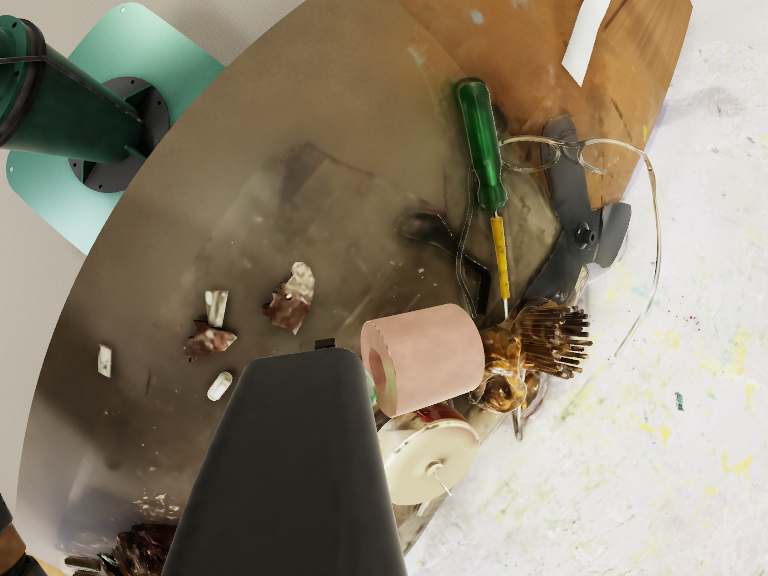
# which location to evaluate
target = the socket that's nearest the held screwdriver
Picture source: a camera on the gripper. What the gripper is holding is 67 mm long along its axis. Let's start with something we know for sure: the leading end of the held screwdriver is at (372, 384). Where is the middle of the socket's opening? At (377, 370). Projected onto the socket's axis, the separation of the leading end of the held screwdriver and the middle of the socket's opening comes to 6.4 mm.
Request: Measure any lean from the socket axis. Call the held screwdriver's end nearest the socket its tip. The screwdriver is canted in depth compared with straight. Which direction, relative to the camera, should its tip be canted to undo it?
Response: Away from the camera
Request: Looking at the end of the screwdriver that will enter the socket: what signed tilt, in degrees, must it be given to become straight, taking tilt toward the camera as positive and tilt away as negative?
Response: -4.3°
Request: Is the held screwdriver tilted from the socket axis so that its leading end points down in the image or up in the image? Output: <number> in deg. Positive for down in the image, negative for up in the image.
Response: -2.8
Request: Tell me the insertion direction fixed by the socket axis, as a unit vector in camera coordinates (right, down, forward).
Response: [0.92, -0.16, 0.35]
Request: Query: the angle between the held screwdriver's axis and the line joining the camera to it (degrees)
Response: 79.4 degrees
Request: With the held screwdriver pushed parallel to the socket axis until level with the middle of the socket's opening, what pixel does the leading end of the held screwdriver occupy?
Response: (381, 382)
